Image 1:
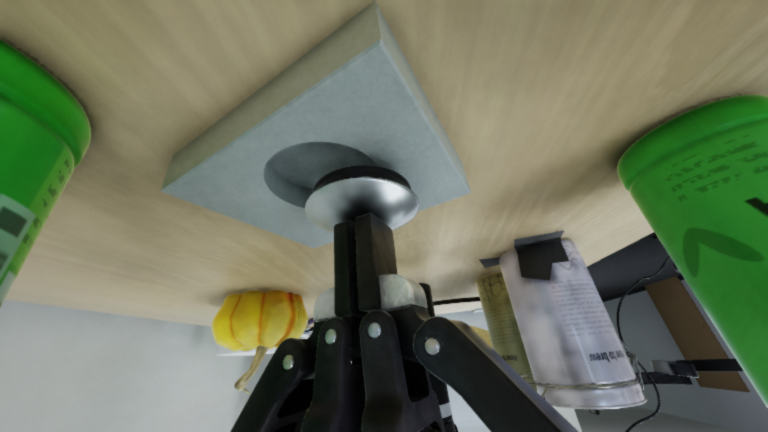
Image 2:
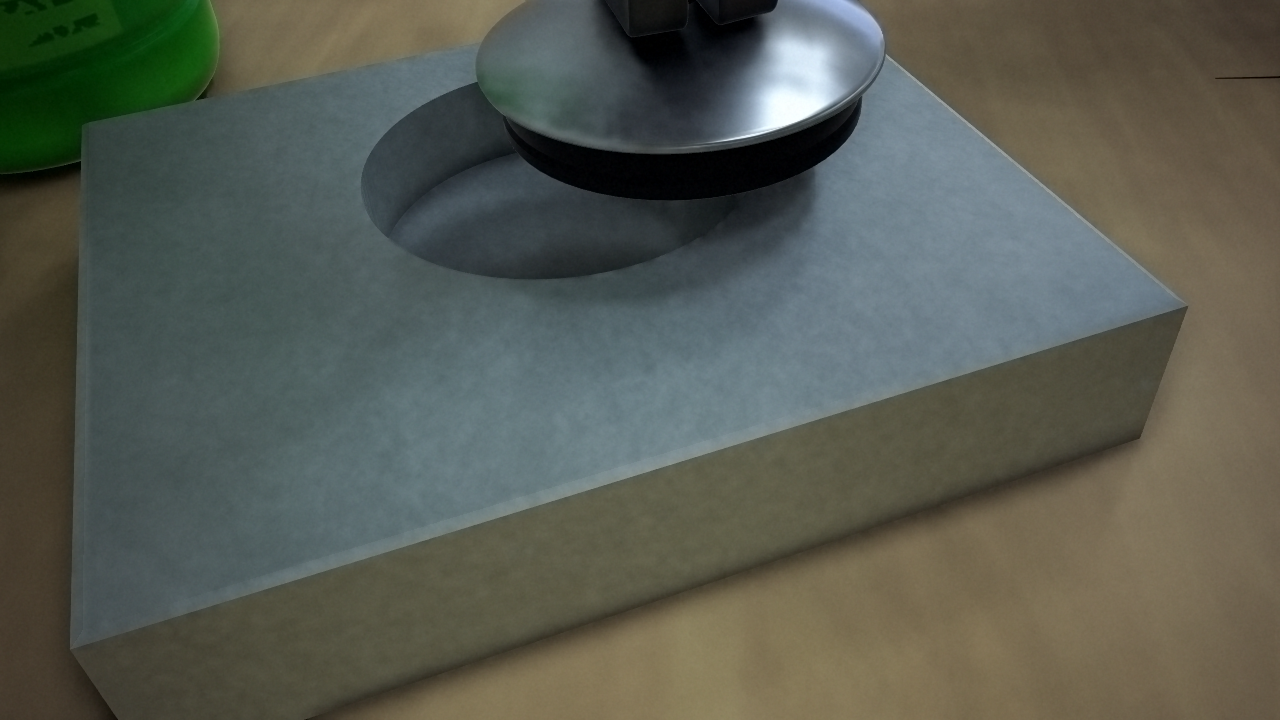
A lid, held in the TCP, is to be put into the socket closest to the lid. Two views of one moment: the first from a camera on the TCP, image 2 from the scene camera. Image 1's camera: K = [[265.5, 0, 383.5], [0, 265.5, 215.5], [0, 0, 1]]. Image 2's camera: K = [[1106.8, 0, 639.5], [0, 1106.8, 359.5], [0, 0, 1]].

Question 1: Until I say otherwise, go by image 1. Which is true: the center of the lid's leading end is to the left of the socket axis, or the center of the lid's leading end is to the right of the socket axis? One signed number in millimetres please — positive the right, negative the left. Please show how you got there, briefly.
Leading end at [362, 196], socket at [325, 182]
Gap along the axis ≈ 9.5 mm
Pushed straight in, it lands at [361, 180]
Its miss has a component of 36.2 px to the right
Scale that way ≈ 2.09 px/mm
Offset = 36.2 / 2.09 = 17.3 mm
Answer: 17.3
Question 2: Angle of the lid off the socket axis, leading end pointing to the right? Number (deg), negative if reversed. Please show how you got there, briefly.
Leading end at [362, 196]
10 mm back along its center line: [363, 215]
If it were straight, that would be at [363, 215]
The difference has a component of 0.4 px to the left
At about 2.22 px/mm, that's 0.4 / 2.22 = 0.2 mm
Its rear end leans asin(0.2 / 10) = 1° that way, so its leading end points to the right
Answer: 1
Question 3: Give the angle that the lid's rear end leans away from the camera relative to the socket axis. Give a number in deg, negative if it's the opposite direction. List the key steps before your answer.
Leading end at [362, 196]
10 mm back along its center line: [363, 215]
If it were straight, that would be at [363, 215]
The difference has a component of 0.1 px nearer to the camera
At about 1.07 px/mm, that's 0.1 / 1.07 = 0.1 mm
Its rear end leans asin(0.1 / 10) = 1° that way, so its leading end points further from the camera
Answer: -1
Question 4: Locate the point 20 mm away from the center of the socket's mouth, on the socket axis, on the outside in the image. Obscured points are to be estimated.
[324, 219]
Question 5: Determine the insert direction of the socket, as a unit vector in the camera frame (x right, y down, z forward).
[-0.10, -0.88, 0.47]
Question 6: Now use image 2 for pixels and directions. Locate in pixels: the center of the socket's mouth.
[558, 158]
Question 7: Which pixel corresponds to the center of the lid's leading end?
[680, 104]
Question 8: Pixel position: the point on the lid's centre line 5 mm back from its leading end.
[679, 68]
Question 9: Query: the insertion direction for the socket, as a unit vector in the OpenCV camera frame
[0.05, 0.74, 0.67]
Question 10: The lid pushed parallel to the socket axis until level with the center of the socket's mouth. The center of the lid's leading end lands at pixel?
[682, 167]
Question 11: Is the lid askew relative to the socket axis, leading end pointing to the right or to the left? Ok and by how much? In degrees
right, 1°
